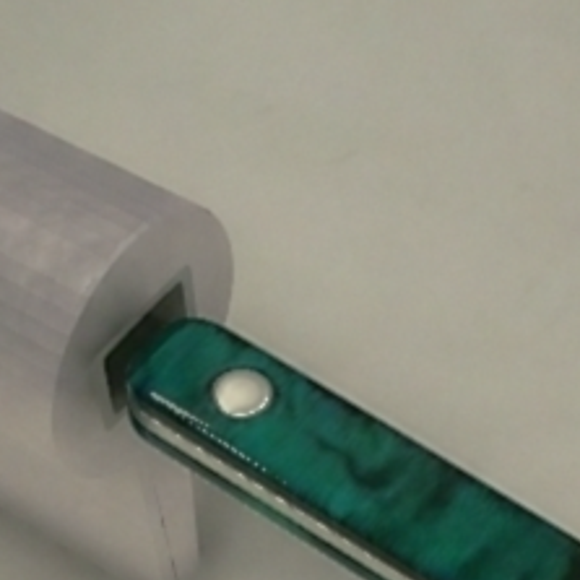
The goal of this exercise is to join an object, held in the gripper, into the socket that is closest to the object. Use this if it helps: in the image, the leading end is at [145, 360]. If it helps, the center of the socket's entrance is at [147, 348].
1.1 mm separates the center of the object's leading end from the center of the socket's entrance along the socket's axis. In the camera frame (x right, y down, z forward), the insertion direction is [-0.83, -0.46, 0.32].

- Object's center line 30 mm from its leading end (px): [392, 515]

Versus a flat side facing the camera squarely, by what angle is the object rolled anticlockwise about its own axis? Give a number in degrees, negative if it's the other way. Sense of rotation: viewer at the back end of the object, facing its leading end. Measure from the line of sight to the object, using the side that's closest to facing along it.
-30

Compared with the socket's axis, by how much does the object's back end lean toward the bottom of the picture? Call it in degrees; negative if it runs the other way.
4

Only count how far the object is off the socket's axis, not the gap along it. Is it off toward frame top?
No

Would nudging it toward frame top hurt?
No
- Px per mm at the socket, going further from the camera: 4.6
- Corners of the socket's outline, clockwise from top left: [182, 275], [189, 339], [114, 419], [101, 358]
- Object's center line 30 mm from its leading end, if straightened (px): [398, 495]

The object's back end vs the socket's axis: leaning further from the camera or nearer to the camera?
Further

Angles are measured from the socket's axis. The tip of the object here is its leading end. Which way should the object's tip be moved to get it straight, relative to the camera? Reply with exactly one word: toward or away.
away
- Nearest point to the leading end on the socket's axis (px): [156, 353]
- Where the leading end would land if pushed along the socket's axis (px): [137, 355]

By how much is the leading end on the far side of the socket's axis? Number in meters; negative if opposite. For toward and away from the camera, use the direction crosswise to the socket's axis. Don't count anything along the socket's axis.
-0.0013
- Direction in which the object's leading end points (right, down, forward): [-0.81, -0.52, 0.26]
